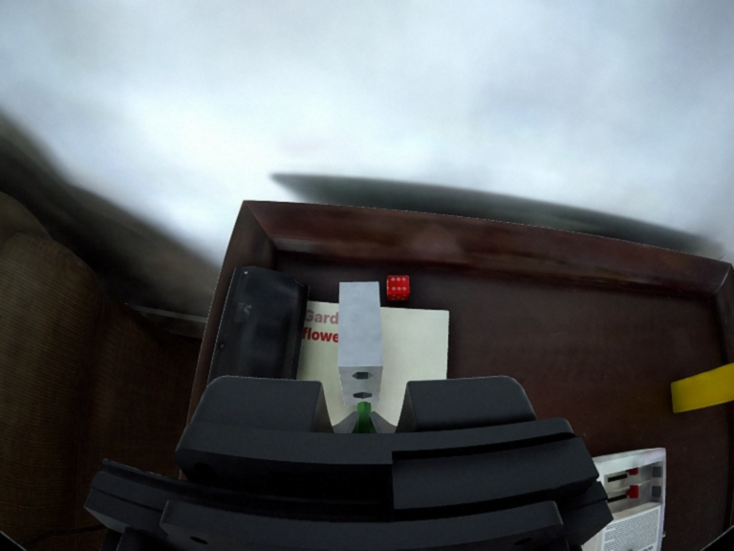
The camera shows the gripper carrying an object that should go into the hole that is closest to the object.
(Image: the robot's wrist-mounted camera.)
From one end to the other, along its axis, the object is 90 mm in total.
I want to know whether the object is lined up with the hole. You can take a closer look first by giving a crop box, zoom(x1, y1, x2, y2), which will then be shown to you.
zoom(310, 370, 410, 470)
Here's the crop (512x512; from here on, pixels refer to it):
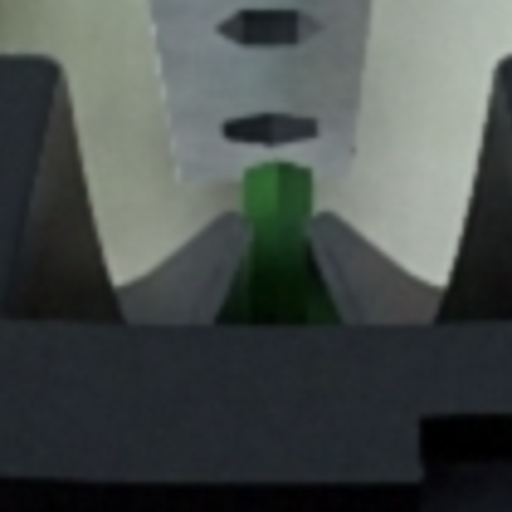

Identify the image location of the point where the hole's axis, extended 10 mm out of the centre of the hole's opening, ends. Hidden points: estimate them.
x=273, y=223

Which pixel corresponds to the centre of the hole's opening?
x=271, y=129

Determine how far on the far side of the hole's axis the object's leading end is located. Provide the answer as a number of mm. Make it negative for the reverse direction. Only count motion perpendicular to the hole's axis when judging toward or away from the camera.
-5

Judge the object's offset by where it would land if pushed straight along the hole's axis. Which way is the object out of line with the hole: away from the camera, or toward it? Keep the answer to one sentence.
It is out of line toward the camera.

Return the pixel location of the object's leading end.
x=277, y=177

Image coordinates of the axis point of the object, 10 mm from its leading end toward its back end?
x=278, y=266

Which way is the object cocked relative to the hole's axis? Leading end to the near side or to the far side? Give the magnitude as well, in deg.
13° to the far side

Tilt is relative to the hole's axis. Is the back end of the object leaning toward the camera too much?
Yes

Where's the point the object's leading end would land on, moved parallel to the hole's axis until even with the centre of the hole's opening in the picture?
x=276, y=115
